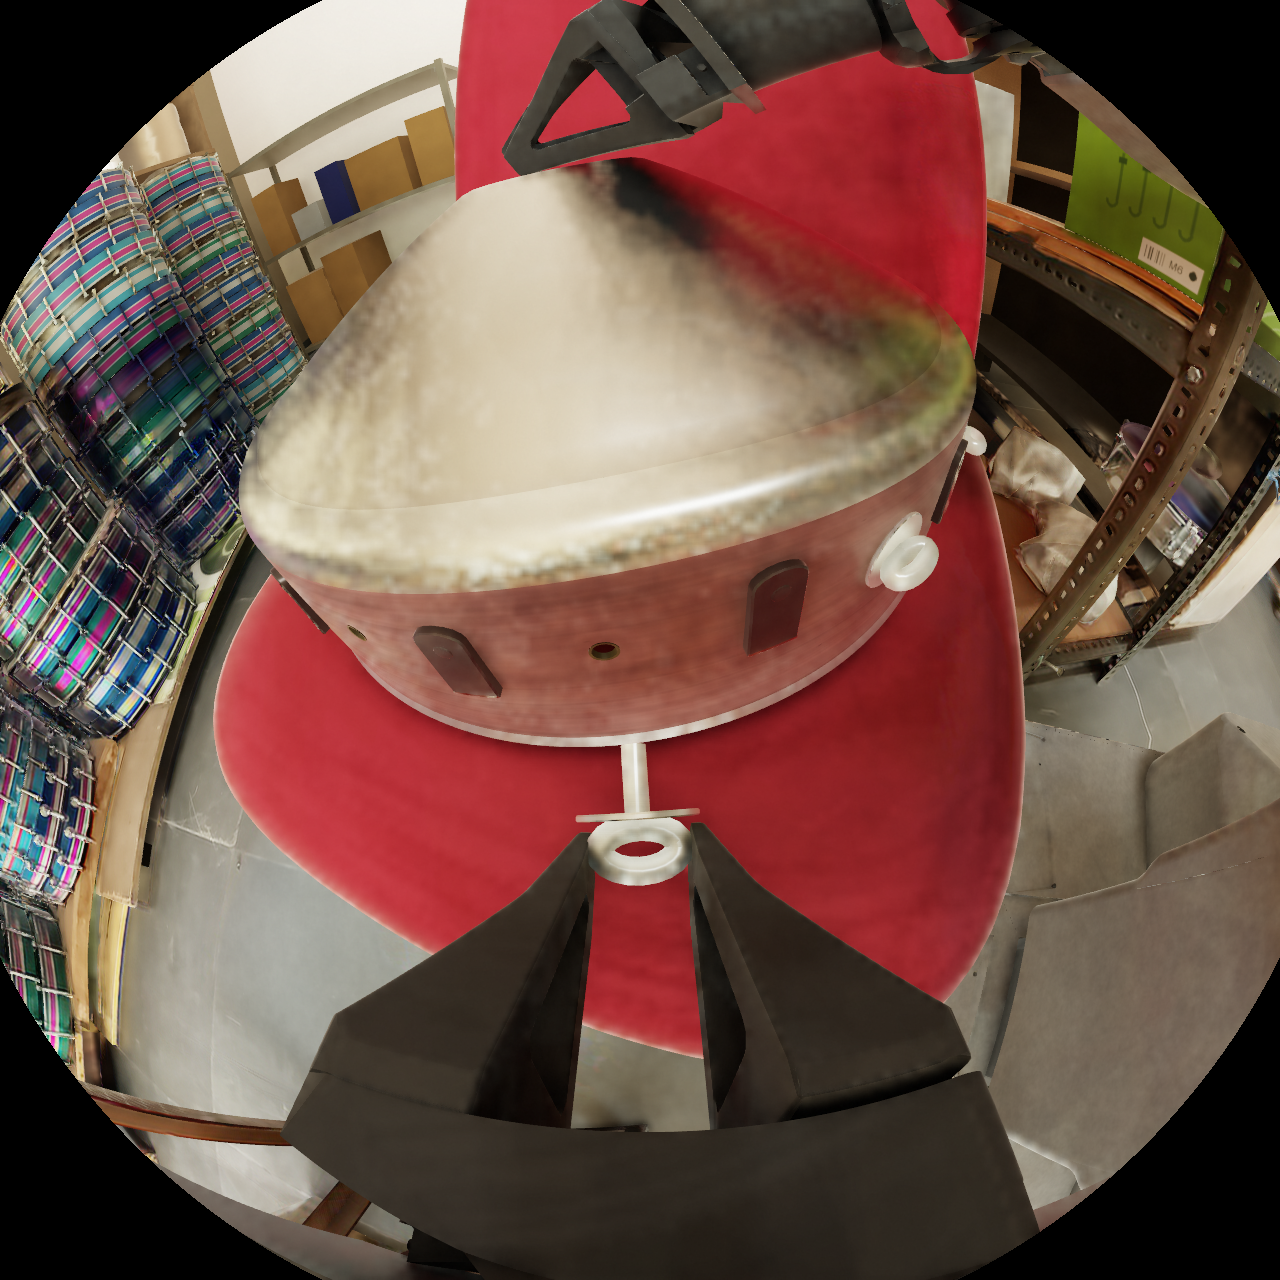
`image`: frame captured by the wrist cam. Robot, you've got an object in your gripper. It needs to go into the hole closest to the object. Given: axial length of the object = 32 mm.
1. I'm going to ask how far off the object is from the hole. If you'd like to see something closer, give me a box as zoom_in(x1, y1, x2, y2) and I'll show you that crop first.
zoom_in(470, 640, 760, 930)
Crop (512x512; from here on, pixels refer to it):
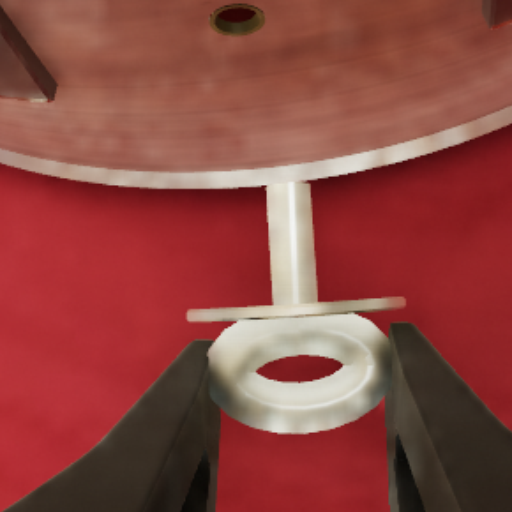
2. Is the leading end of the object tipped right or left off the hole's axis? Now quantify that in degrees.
Right, 1°
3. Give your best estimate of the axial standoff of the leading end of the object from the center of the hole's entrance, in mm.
25 mm
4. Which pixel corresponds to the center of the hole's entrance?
(237, 21)
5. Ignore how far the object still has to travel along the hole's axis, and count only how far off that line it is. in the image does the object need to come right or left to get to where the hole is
left
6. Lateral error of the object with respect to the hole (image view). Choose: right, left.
Right
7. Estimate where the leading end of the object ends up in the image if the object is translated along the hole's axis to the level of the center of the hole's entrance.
(273, 21)
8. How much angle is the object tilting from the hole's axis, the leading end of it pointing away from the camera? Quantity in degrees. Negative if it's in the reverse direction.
-14
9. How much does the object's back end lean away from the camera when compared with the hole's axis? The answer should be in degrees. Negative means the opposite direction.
+14
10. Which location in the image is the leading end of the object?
(288, 185)
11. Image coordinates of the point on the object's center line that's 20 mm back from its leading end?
(298, 342)
